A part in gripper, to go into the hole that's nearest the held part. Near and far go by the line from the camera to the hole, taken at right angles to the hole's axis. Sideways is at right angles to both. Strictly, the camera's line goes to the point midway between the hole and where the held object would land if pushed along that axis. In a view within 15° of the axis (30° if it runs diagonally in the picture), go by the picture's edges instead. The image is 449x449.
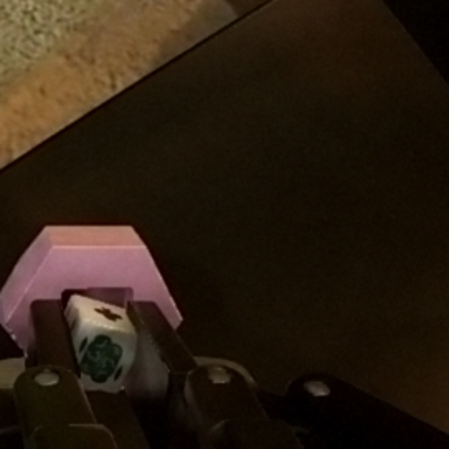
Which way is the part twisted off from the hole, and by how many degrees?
Clockwise, 19°

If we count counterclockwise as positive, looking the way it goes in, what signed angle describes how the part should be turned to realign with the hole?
19°

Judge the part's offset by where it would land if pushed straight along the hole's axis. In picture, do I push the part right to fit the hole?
Yes

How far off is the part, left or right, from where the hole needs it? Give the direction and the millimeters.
2 mm left
